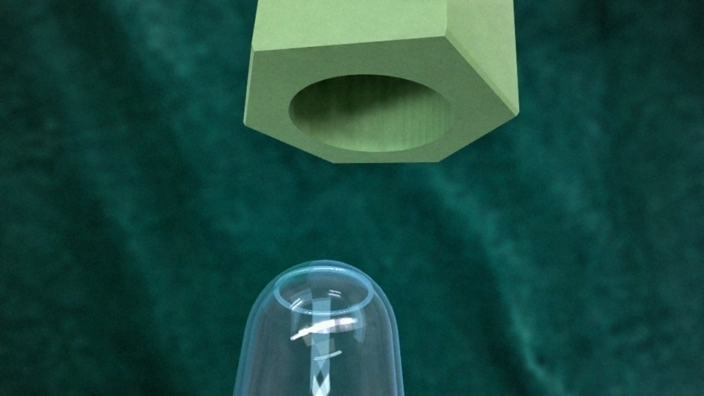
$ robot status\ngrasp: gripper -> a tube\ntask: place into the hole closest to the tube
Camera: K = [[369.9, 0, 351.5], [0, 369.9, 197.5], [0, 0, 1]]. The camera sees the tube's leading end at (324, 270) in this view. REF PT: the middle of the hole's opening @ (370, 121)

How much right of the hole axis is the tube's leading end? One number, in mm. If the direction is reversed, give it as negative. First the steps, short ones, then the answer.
Leading end at (324, 270), hole at (370, 121)
Gap along the axis ≈ 20.9 mm
Pushed straight in, it lands at (335, 134)
Its miss has a component of 33.2 px left
Scale that way ≈ 6.7 px/mm
Offset = 33.2 / 6.7 = 5.0 mm
=> -5.0

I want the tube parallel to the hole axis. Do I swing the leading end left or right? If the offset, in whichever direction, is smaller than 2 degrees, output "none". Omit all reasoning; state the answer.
right

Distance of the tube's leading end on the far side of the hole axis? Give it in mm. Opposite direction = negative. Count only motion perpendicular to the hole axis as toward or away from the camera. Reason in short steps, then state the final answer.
Leading end at (324, 270), hole at (370, 121)
Gap along the axis ≈ 20.9 mm
Pushed straight in, it lands at (335, 134)
Its miss has a component of 16.0 px farther from the camera
Scale that way ≈ 2.91 px/mm
Offset = 16.0 / 2.91 = 5.5 mm
=> 5.5

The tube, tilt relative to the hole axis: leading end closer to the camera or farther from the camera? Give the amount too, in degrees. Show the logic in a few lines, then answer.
If it were straight, the tube would be seen about 87° from end-on
It's seen about 59° from end-on
Its rear end leans 87 - 59 = 28° closer to the camera, so its leading end points farther from the camera
=> farther, 28 degrees

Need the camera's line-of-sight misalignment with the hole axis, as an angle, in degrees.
63 degrees

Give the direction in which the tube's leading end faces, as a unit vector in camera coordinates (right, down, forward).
[-0.01, -0.75, 0.66]
